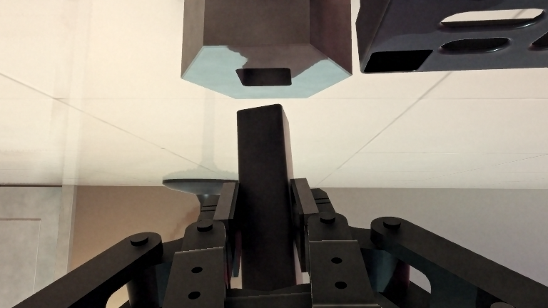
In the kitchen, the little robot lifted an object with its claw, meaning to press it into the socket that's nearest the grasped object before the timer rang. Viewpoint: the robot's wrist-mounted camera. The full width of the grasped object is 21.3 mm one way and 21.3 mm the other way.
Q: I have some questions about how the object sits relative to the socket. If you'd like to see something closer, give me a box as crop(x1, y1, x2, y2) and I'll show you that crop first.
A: crop(110, 10, 370, 270)
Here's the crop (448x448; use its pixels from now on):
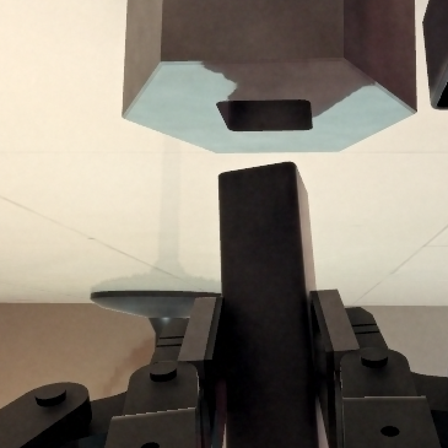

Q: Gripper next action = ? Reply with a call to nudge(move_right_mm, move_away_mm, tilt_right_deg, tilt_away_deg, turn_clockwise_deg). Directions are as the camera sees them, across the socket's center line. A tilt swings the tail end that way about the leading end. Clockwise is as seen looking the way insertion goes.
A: nudge(0.4, 4.6, -4, 15, 8)

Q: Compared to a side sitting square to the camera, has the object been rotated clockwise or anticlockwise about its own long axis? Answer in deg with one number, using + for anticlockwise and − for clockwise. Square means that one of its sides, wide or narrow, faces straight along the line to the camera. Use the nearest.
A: 12

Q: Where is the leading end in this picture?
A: (264, 184)

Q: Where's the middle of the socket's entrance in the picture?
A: (266, 116)

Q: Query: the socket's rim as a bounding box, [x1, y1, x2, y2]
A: [214, 99, 313, 131]

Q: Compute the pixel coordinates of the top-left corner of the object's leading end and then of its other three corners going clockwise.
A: (215, 172), (294, 159), (309, 195), (237, 206)

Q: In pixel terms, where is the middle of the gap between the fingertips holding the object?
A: (269, 341)

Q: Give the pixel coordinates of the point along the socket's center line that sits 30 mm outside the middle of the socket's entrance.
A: (265, 219)

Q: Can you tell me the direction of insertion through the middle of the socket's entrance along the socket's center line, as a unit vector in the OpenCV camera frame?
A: [0.01, -0.99, 0.14]

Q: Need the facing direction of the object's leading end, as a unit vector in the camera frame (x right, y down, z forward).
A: [-0.06, -0.92, 0.39]

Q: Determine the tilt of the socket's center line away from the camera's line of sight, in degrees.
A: 70

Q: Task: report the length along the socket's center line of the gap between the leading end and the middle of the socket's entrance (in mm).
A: 21.2

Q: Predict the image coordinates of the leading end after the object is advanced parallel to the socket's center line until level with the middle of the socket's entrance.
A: (265, 111)
